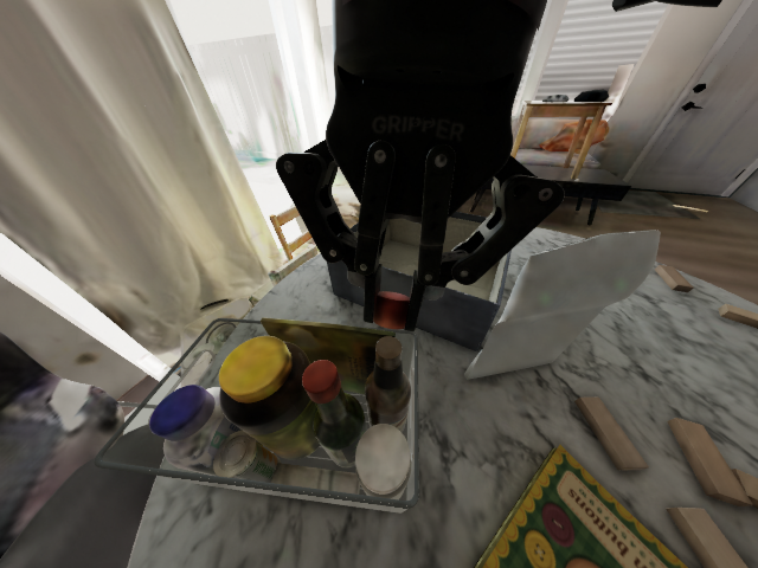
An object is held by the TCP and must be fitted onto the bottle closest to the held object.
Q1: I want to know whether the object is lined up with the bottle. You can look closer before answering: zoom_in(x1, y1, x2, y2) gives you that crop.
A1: zoom_in(330, 260, 450, 380)
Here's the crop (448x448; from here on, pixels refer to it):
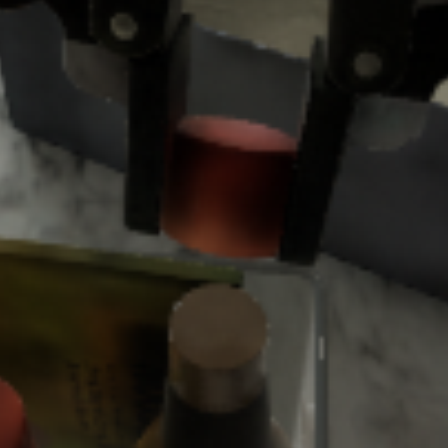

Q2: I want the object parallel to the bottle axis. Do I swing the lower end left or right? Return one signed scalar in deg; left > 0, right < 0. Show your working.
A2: Lower end at [223, 232]
10 mm back along its center line: [232, 182]
If it were straight, that would be at [223, 197]
The difference has a component of 8.7 px right
At about 5.43 px/mm, that's 8.7 / 5.43 = 1.6 mm
Its rear end leans asin(1.6 / 10) = 9° that way, so its lower end points left
Final answer: -9

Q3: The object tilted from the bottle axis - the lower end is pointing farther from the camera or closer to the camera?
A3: closer

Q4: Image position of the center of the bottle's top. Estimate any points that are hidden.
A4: [218, 325]

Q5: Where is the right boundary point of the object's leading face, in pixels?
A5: [288, 243]

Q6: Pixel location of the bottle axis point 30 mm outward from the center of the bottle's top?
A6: [219, 237]

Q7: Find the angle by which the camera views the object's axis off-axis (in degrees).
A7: 70

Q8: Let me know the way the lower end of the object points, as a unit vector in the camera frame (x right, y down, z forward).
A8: [-0.16, 0.97, 0.19]

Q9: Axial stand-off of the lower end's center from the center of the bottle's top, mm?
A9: 31.8 mm

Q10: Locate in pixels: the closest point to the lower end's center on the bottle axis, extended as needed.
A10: [219, 231]
